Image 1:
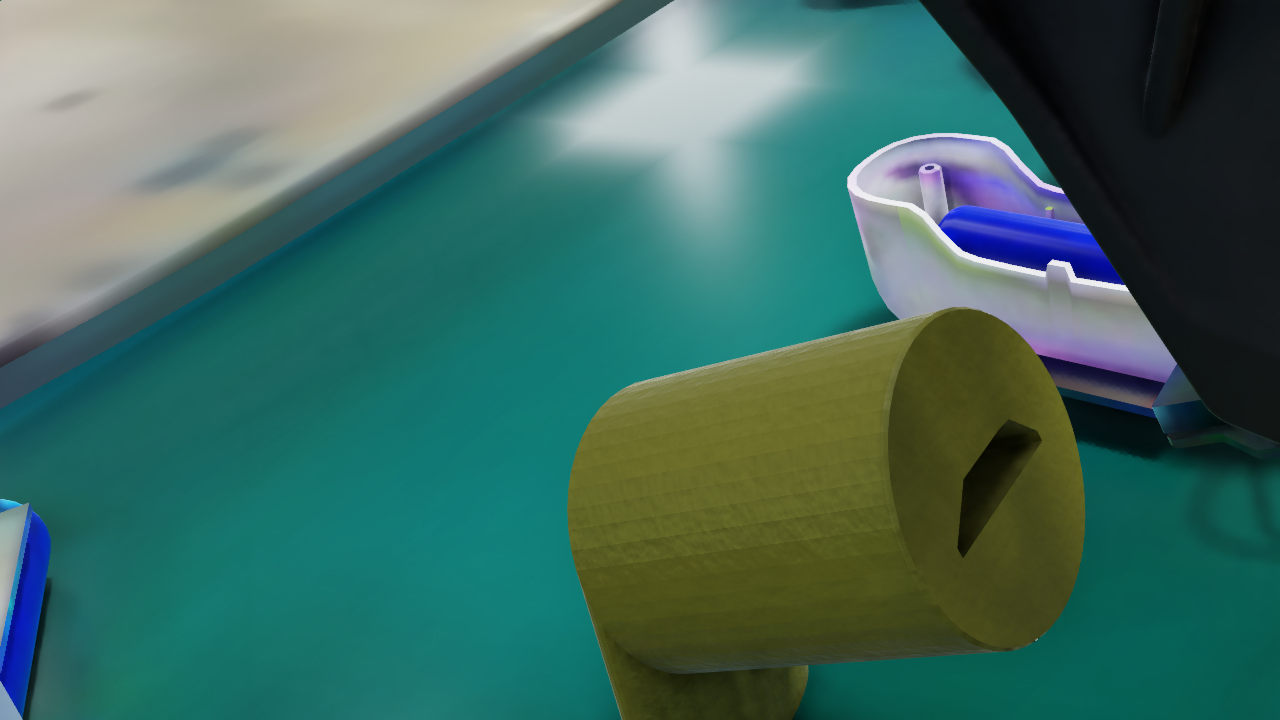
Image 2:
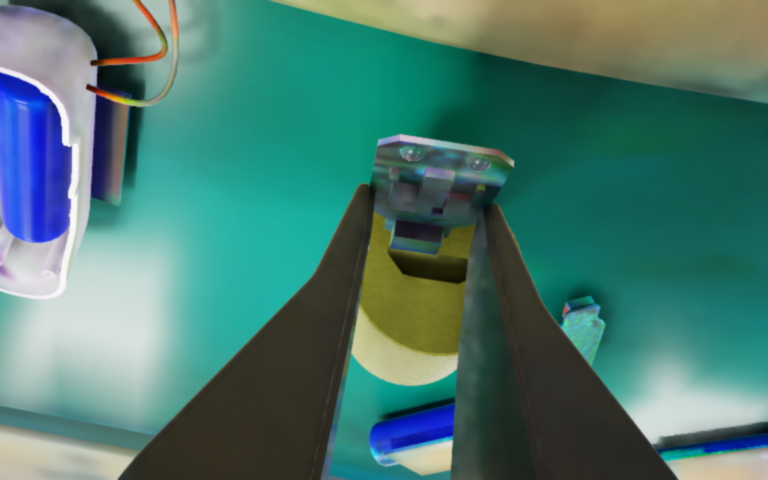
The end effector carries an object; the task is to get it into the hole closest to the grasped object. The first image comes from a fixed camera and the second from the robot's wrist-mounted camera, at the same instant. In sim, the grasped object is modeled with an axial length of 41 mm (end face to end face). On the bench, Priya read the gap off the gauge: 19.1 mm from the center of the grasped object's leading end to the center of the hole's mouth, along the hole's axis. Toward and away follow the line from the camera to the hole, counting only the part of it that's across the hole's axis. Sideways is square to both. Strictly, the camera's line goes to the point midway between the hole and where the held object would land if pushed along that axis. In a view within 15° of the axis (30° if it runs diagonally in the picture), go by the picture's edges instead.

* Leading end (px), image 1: (1172, 401)
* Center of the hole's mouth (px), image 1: (992, 475)
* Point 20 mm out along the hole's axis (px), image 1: (1161, 449)
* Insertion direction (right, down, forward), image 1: [-0.70, 0.18, 0.69]
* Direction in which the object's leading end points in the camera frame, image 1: [-0.71, 0.17, 0.68]
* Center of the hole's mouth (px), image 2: (437, 267)
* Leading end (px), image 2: (414, 241)
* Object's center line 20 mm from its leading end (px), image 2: (428, 204)
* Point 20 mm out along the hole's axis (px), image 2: (454, 239)
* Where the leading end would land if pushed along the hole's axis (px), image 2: (402, 267)
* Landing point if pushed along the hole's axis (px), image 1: (1014, 428)
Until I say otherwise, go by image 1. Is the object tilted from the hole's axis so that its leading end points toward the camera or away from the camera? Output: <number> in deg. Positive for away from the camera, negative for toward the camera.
-1
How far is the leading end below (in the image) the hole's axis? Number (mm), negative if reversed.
-4.6
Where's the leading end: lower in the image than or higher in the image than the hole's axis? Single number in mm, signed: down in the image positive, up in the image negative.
-4.6
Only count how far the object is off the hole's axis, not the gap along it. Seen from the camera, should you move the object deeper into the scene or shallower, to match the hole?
Shallower
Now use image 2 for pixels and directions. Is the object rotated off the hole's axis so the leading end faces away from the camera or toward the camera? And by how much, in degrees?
0°
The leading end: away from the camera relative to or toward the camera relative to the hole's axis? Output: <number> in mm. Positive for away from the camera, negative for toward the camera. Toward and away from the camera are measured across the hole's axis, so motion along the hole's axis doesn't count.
-3.6
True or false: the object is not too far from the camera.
True
